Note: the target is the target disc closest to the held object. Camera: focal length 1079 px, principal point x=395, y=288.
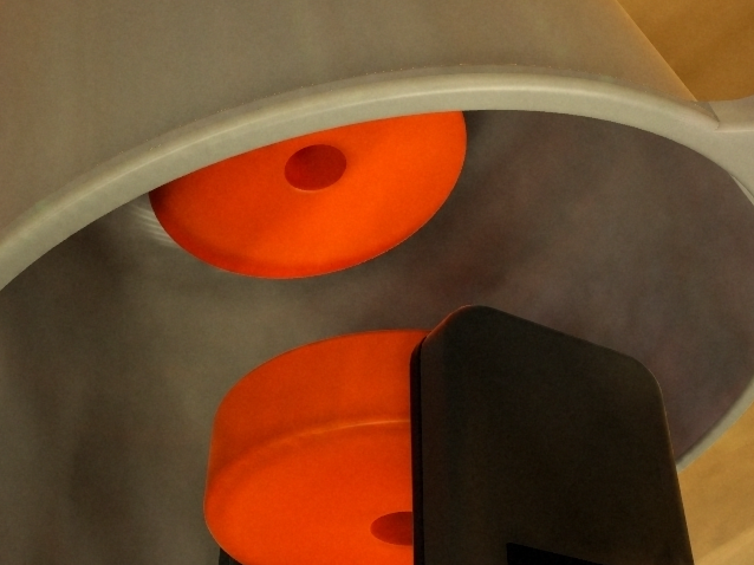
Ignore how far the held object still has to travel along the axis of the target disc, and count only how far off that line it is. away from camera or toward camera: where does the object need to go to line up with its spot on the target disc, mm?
toward camera, 2.8 mm
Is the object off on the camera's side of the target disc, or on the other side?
the other side
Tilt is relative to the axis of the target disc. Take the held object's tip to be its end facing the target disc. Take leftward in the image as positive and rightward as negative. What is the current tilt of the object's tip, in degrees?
-13.8°
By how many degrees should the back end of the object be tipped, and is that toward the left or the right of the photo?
13.8°, toward the right.
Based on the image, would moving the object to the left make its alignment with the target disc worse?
No
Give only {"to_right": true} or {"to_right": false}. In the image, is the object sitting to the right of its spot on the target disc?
{"to_right": true}
